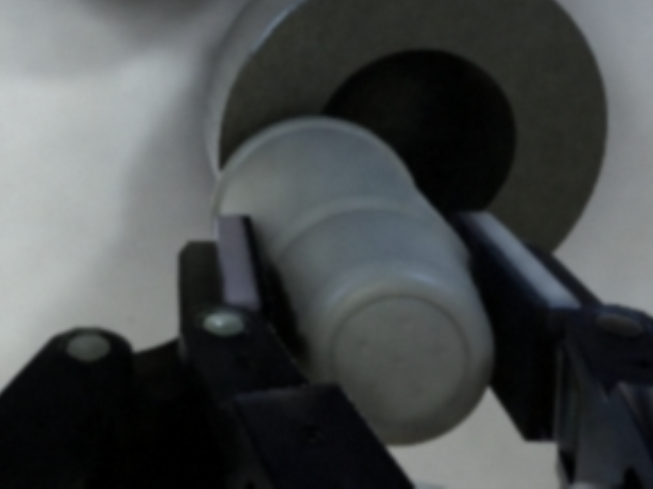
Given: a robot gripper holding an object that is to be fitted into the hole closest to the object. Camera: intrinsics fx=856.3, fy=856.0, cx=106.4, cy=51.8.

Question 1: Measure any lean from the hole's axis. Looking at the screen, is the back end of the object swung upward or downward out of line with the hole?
upward
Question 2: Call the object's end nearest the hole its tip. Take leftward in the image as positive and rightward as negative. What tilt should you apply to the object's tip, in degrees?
4.4°
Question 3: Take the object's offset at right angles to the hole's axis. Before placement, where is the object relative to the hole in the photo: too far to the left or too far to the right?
It's too far to the left.
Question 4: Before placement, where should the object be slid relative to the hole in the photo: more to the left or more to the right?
It should be slid more to the right.
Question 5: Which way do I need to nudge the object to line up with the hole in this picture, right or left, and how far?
Right, 23.7 mm
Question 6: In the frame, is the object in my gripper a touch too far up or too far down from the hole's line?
down
